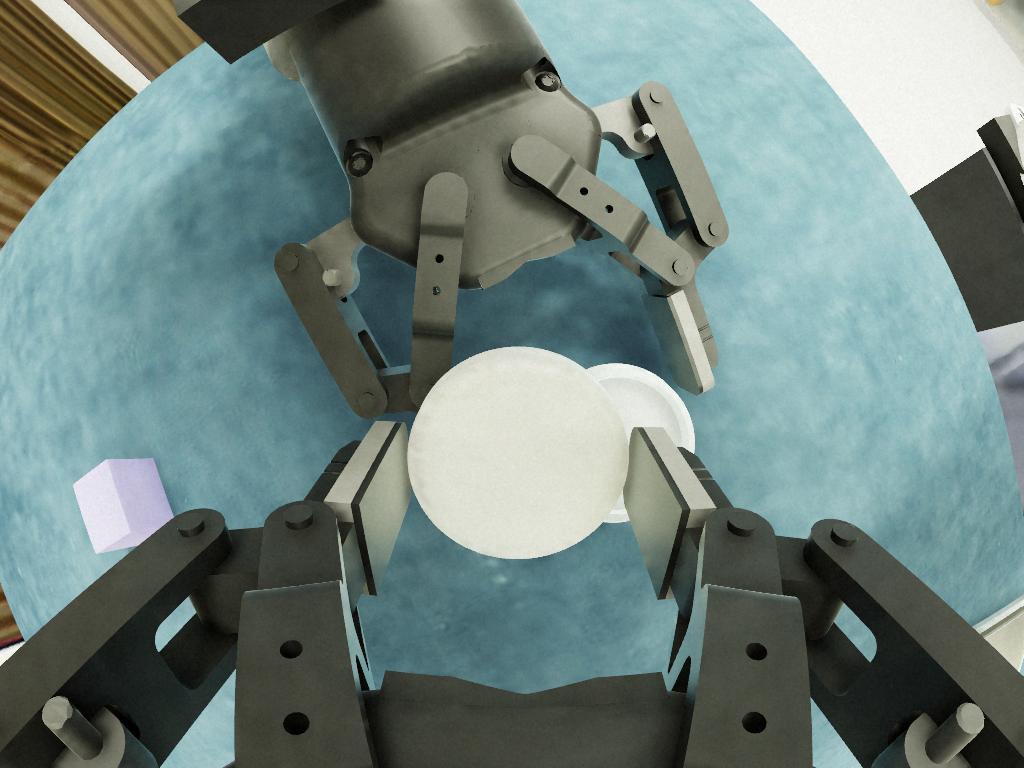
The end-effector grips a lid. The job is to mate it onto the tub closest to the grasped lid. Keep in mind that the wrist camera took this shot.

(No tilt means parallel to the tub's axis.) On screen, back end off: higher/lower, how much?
Lower, 19°
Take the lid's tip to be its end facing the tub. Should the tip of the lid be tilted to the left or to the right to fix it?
The tip should be tilted to the right.
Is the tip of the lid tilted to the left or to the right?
The tip is tilted to the left.
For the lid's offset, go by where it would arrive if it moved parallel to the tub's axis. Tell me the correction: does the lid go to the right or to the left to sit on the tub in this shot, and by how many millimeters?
To the right, 29.7 millimeters
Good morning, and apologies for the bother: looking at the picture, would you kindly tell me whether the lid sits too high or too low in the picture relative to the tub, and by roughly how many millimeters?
Too low, by 0.8 mm
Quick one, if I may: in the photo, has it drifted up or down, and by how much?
Down, 0.8 mm
